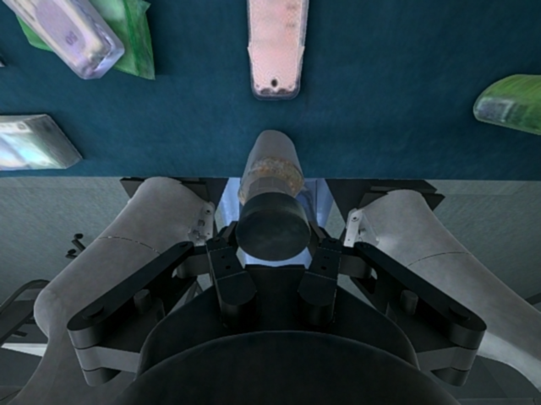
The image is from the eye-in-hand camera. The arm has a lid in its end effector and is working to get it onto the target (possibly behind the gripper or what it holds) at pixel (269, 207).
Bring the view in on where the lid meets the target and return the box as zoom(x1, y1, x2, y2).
zoom(200, 150, 340, 290)
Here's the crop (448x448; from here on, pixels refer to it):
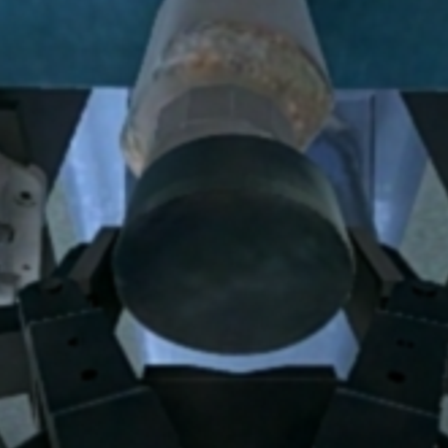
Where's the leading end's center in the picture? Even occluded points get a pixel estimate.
(233, 222)
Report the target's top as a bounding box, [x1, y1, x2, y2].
[143, 116, 299, 236]
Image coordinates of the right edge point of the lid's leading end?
(338, 223)
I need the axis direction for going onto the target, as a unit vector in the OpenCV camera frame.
[0.01, -0.63, 0.78]
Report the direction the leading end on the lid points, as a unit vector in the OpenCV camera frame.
[0.01, -0.57, 0.82]
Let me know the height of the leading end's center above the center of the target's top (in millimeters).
30.0 mm
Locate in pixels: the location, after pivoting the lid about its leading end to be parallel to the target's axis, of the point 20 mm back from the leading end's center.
(233, 276)
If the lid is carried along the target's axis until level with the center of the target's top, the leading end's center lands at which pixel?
(233, 159)
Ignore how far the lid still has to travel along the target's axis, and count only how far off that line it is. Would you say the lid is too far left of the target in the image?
No
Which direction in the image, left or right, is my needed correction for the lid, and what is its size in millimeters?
Left, 4.0 mm
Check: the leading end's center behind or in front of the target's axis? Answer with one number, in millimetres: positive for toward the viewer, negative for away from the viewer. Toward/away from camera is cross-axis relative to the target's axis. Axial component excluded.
10.2
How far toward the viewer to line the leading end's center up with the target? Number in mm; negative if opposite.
-10.2
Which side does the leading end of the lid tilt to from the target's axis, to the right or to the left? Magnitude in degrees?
0°
